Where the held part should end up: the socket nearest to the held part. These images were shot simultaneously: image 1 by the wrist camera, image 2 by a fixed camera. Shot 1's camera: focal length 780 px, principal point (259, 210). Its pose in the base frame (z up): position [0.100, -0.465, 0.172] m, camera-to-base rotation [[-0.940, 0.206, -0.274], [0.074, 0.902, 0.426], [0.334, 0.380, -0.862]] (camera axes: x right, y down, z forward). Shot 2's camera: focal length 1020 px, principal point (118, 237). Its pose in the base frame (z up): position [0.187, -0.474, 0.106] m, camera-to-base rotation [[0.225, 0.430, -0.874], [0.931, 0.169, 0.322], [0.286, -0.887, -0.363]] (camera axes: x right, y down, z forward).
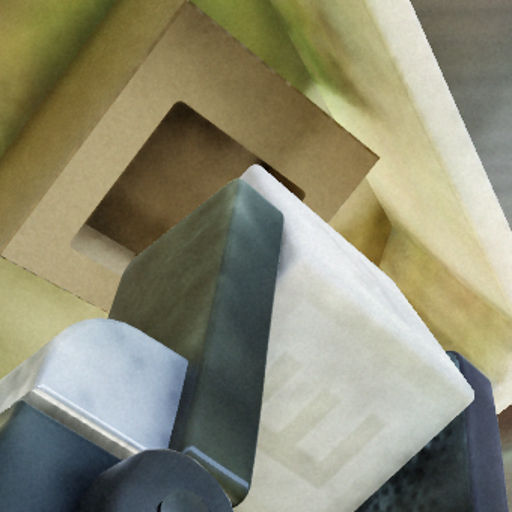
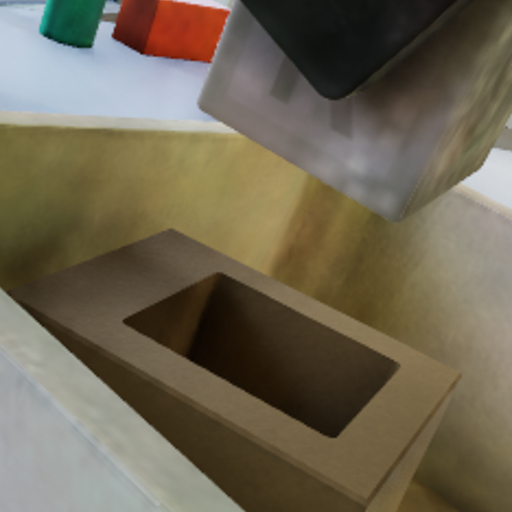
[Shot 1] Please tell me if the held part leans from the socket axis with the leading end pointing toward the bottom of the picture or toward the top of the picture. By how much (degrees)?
Down, 1.4 deg
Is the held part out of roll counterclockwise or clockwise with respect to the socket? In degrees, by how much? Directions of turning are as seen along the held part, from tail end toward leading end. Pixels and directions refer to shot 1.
Clockwise, 3.7 deg
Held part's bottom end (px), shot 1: (257, 295)
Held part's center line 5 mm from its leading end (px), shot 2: (357, 108)
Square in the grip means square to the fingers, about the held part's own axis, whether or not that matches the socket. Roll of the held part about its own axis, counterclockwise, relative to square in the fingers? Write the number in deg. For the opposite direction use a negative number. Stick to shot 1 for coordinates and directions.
0.2
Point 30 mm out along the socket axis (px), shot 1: (246, 297)
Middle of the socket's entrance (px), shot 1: (192, 218)
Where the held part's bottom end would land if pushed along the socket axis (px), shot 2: (263, 338)
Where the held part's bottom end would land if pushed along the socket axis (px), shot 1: (201, 215)
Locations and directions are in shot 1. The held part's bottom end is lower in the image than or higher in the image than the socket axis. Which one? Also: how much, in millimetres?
Higher, 0.3 mm
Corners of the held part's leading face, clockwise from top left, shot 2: (190, 108), (299, 73), (481, 172), (397, 229)
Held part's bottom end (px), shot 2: (341, 141)
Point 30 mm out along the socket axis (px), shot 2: (346, 149)
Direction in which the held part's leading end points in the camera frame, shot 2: [-0.28, 0.81, 0.51]
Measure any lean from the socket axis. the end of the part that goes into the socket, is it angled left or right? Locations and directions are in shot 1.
right
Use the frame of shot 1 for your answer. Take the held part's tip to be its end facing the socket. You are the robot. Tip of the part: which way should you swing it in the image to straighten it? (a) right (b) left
b
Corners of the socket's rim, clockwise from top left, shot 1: (178, 98), (308, 193), (205, 323), (67, 245)
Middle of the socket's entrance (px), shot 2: (268, 344)
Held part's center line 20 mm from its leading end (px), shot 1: (285, 372)
